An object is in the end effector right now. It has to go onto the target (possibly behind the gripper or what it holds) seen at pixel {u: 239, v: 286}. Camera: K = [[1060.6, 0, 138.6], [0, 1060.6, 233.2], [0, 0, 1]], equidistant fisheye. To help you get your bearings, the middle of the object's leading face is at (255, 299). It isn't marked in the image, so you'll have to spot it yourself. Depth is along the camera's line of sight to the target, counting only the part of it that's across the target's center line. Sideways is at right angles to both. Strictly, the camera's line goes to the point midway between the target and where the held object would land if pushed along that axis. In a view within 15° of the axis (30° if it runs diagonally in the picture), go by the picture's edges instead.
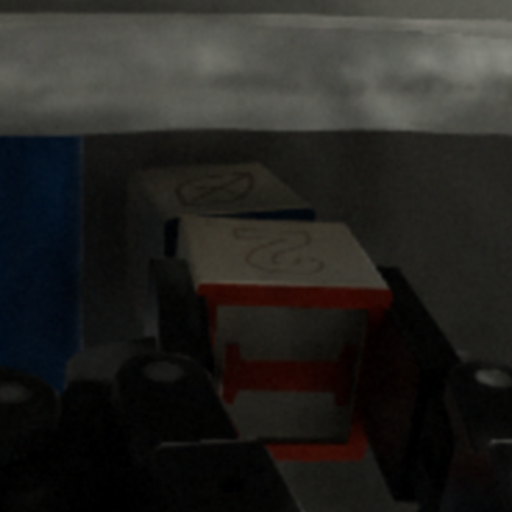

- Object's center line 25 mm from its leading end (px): (279, 365)
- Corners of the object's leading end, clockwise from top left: (179, 215), (347, 222), (326, 375), (167, 372)
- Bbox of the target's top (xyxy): [162, 206, 317, 364]
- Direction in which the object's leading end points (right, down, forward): [-0.04, -0.35, 0.94]
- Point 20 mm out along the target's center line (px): (277, 332)
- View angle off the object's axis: 25°
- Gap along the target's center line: 14 mm
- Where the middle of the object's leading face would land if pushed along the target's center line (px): (230, 268)

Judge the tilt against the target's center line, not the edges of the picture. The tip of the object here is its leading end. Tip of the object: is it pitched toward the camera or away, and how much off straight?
Away, 8°

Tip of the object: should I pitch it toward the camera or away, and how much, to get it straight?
Toward, 8°

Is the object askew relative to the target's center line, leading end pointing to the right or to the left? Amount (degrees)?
Right, 9°

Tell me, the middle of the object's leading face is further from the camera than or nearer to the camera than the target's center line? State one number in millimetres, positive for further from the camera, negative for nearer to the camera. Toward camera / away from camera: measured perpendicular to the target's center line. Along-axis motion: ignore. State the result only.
-4

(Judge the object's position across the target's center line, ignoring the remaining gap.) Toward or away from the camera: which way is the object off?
Toward the camera

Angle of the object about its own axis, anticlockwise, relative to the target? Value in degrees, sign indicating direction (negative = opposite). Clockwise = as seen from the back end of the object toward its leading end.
-3
